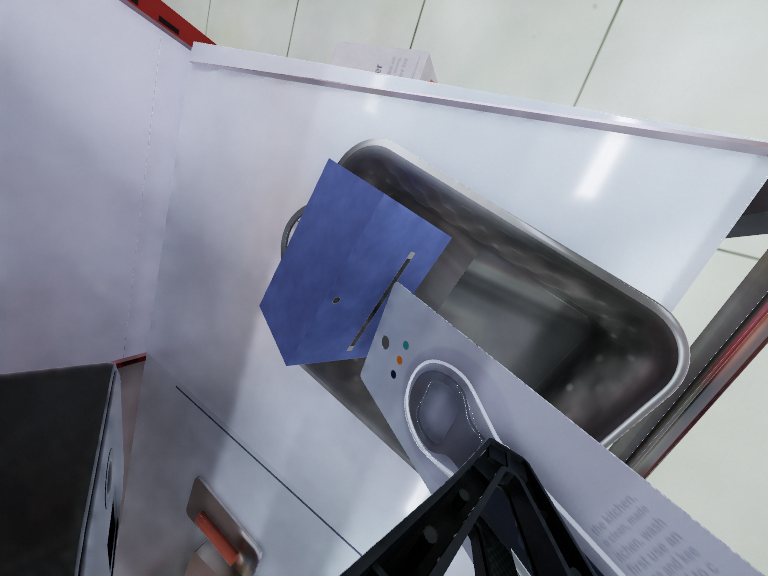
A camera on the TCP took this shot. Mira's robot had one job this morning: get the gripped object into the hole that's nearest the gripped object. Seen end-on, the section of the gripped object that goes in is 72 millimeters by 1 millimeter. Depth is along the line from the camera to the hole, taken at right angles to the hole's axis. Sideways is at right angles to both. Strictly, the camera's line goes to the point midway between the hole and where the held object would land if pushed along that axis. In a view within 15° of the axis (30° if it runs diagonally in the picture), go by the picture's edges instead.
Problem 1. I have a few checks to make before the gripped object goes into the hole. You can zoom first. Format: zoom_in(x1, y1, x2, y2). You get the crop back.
zoom_in(280, 190, 610, 520)
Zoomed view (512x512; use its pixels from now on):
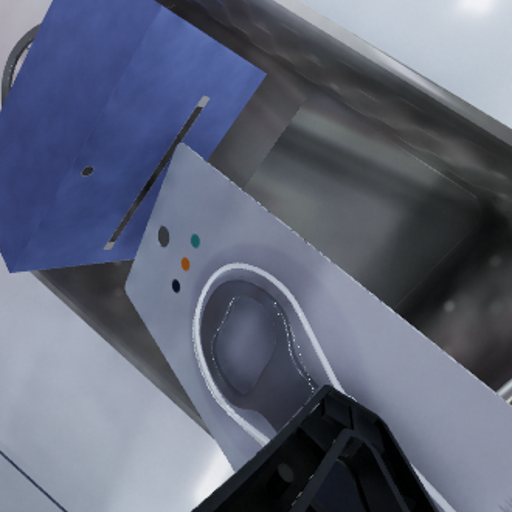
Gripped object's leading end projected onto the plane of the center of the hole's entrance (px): [129, 194]

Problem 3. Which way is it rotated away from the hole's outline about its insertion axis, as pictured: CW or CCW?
CCW
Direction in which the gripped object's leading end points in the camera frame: [-0.50, -0.45, 0.74]
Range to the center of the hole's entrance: 17.0 cm
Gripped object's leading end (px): [149, 219]
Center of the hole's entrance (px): [152, 179]
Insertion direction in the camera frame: [-0.57, -0.58, 0.58]
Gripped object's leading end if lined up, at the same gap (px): [173, 202]

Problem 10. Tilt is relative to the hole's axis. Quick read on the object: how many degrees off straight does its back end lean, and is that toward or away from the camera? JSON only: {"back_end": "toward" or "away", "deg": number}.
{"back_end": "toward", "deg": 12.5}

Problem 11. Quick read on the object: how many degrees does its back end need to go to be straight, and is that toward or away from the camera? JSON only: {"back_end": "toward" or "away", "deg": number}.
{"back_end": "away", "deg": 12.5}
